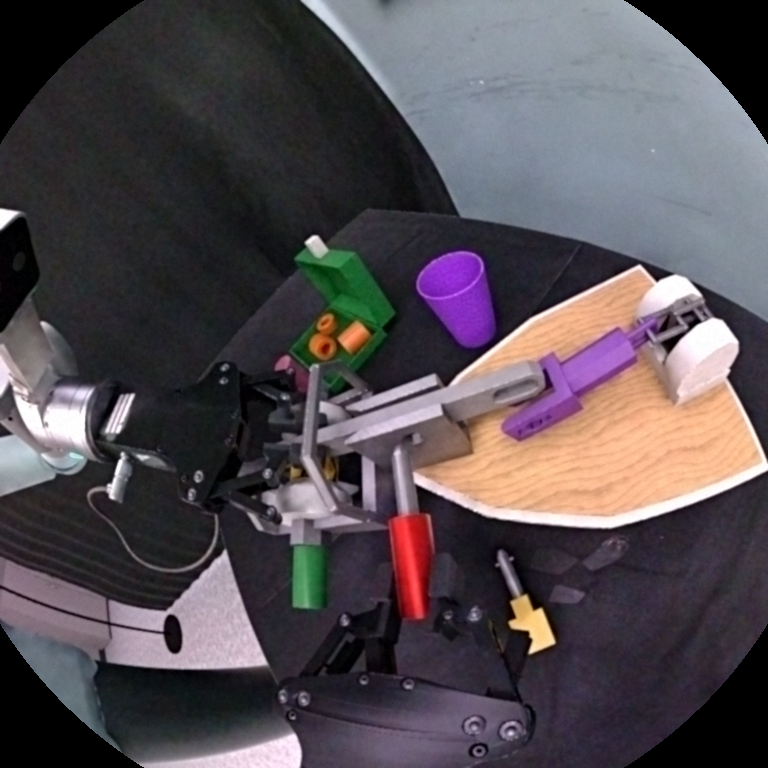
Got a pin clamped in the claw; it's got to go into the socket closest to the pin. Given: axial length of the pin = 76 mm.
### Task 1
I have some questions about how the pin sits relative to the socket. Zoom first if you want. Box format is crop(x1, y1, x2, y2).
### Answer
crop(340, 410, 450, 520)
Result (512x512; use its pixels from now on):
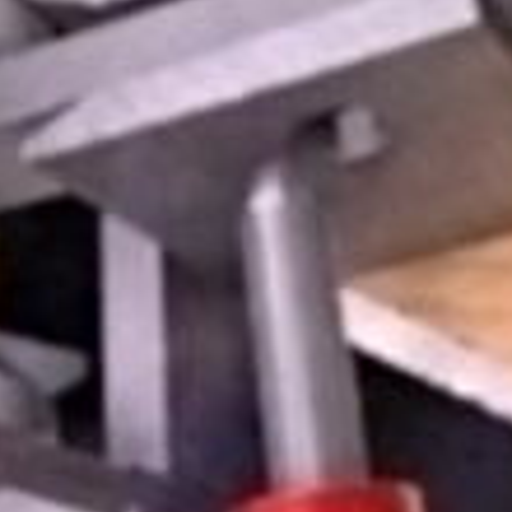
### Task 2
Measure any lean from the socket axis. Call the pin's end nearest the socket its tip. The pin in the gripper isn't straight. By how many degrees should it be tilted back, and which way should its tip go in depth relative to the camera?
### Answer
4.3°, tip away from the camera
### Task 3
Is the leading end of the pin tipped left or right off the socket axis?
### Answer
Left
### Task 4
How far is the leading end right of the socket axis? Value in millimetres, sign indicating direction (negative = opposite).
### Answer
-6.5
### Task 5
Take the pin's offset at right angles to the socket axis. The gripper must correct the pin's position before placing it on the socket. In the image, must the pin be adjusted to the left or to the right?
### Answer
To the right
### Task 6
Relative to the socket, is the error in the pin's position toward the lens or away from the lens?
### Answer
Toward the lens
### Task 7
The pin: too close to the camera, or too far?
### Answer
Too close
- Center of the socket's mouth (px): [341, 133]
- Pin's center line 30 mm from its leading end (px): [317, 466]
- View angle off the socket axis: 63.5°
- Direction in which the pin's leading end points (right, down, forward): [-0.10, -0.83, 0.54]
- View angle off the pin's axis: 68.9°
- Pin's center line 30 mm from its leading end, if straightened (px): [300, 463]
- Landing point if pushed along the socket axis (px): [276, 131]
